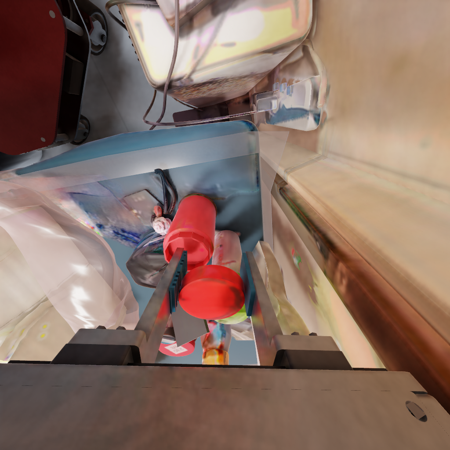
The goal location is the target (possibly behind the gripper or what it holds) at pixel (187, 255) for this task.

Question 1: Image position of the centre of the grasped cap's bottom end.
(212, 287)

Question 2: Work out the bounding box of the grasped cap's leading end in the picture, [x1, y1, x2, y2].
[181, 264, 244, 306]

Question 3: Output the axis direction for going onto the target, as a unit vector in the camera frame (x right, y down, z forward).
[-0.02, -0.53, 0.85]

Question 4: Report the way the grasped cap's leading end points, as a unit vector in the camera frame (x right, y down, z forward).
[-0.01, -0.51, 0.86]

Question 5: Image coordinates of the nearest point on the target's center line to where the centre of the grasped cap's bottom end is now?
(180, 283)

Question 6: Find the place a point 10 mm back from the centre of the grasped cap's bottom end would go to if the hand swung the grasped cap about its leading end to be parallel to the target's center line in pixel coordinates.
(212, 299)

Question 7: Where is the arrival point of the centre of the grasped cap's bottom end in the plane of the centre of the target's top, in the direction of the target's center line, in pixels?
(214, 258)

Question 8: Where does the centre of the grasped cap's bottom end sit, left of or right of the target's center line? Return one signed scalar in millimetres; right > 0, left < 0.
24.3

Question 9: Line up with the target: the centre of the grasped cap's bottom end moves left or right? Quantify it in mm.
24.3 mm left
